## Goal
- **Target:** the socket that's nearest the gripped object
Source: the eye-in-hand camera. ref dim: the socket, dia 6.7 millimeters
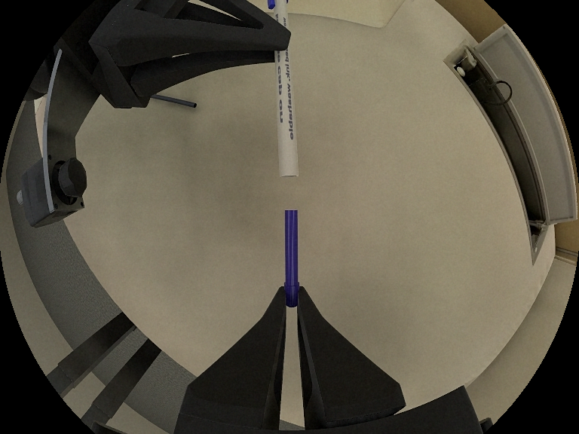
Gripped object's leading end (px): (291, 209)
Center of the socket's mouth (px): (289, 176)
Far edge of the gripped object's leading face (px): (291, 209)
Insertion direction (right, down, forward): [-0.05, -0.99, -0.11]
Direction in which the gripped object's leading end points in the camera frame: [-0.01, -1.00, -0.09]
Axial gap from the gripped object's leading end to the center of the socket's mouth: 15 mm
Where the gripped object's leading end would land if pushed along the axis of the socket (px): (289, 177)
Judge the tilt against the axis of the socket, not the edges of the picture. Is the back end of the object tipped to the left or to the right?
left
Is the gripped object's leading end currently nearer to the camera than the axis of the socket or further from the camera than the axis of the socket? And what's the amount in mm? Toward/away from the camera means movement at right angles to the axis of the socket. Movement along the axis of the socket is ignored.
Unclear from this view: somewhere between 4 mm nearer and 16 mm further. A closer look or another angle would help.
